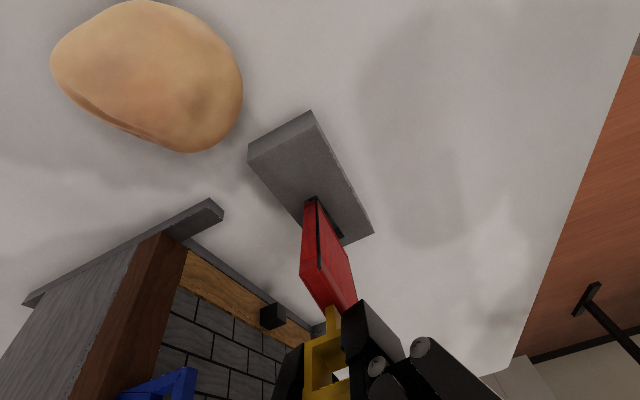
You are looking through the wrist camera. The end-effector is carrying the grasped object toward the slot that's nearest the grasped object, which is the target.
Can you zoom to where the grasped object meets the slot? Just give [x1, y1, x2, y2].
[160, 60, 500, 400]
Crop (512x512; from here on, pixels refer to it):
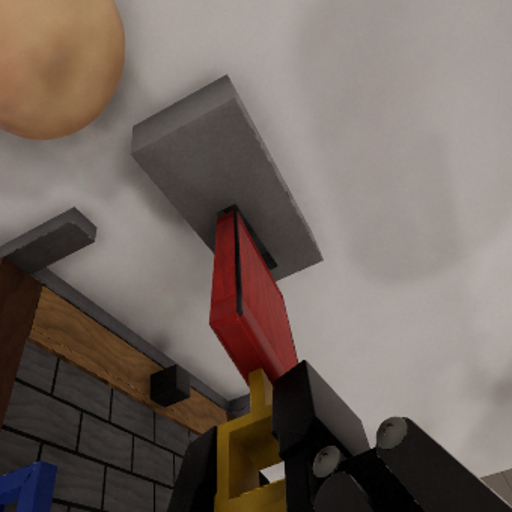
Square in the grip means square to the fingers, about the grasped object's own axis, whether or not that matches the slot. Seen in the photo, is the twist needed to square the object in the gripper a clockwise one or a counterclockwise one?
It's a counterclockwise twist.
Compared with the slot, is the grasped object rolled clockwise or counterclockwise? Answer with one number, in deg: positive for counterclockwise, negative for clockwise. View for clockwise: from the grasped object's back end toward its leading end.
-1
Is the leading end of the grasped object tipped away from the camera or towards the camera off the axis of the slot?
Away
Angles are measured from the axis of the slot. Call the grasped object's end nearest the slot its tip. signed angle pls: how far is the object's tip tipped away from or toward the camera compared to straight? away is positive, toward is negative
+22°
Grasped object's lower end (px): (251, 257)
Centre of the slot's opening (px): (249, 241)
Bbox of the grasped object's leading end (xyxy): [216, 208, 282, 302]
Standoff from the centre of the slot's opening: 8.8 mm
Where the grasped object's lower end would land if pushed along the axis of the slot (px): (247, 241)
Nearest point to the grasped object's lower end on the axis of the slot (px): (253, 257)
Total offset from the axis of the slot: 0.8 mm
